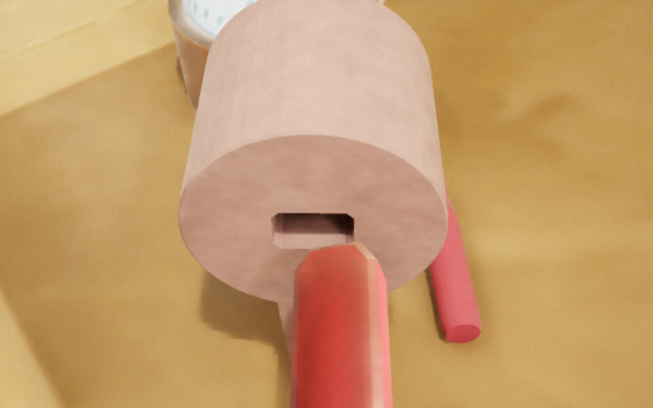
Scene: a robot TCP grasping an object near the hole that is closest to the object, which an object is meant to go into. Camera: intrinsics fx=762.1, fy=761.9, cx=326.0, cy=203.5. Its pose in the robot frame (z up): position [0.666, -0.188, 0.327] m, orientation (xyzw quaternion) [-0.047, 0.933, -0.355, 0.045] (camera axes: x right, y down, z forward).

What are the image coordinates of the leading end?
(340, 255)

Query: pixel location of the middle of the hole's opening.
(312, 231)

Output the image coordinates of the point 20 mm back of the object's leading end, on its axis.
(340, 327)

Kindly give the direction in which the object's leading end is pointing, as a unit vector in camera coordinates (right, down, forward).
[0.01, -0.81, 0.59]

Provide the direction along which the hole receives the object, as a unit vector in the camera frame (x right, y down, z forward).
[0.02, -0.75, 0.67]

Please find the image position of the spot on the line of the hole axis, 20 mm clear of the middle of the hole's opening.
(310, 293)

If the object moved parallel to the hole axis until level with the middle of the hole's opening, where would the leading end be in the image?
(340, 218)

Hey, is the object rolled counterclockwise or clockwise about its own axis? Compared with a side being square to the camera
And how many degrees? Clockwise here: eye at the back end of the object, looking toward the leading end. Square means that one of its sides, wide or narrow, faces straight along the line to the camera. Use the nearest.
15° counterclockwise

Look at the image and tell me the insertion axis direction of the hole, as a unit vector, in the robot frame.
[0.11, -0.99, 0.00]

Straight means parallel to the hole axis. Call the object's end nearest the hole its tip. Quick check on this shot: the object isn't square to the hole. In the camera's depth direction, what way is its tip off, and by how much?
Toward the camera, 6°

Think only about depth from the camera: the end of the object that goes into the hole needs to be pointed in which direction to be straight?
Away from the camera

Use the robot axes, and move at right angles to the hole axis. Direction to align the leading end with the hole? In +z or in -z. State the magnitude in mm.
5 mm -z

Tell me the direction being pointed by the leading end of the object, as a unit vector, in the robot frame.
[0.10, -0.99, 0.10]

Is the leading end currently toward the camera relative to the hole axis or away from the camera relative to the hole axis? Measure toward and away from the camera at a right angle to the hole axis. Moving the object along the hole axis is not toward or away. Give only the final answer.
toward

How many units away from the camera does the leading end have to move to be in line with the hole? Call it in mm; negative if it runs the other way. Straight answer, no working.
5

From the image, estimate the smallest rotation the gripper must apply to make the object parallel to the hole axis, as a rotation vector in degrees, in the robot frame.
[6, 1, 0]

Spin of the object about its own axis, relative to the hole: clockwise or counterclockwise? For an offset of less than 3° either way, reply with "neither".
counterclockwise

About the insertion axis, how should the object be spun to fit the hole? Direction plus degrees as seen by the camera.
CW 15°

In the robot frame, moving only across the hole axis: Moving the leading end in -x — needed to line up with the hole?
no

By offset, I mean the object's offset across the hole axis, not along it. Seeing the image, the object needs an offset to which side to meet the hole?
The left

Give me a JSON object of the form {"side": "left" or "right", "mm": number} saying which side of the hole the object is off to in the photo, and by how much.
{"side": "right", "mm": 7}
